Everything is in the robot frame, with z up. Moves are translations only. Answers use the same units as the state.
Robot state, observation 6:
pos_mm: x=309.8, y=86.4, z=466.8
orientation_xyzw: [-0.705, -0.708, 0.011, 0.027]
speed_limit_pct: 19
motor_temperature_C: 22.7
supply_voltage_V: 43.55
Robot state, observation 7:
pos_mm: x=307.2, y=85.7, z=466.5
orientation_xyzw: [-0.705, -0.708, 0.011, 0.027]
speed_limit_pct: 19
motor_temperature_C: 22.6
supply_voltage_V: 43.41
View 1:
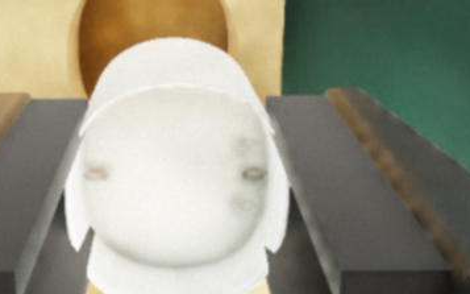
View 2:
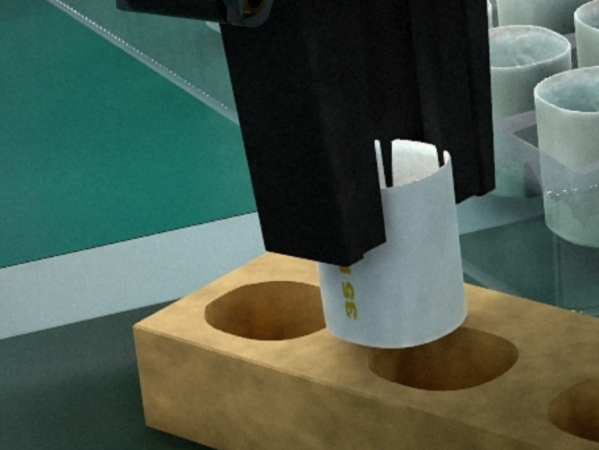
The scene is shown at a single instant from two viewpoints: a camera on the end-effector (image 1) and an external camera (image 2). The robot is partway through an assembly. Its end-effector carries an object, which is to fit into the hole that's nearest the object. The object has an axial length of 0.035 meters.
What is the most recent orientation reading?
[-0.705, -0.708, 0.011, 0.027]

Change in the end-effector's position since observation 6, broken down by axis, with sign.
x=-2.6, y=-0.7, z=-0.3
